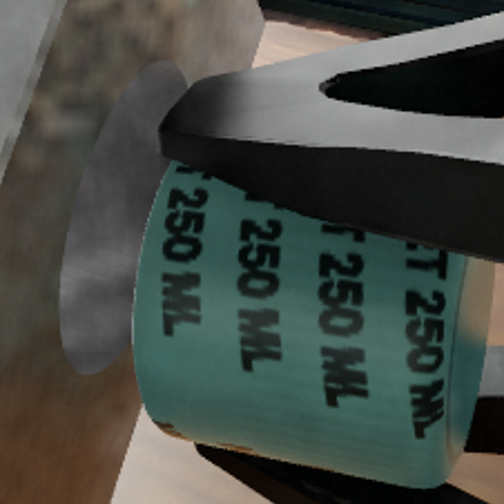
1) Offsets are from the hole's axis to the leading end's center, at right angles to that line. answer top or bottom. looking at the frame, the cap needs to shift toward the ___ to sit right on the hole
top
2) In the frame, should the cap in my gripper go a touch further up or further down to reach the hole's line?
up
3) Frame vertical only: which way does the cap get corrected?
Toward the top
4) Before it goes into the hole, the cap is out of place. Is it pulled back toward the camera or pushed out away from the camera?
Pushed out
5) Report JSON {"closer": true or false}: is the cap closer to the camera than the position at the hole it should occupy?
{"closer": false}
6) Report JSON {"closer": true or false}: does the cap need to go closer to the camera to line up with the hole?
{"closer": true}
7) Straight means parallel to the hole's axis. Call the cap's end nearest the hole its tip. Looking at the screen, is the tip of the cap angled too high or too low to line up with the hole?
Too low
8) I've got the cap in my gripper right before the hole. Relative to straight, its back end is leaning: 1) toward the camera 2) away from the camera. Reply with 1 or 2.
1
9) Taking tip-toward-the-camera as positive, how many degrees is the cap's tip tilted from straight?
-5 degrees
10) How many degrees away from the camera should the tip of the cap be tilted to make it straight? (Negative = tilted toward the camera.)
-5°
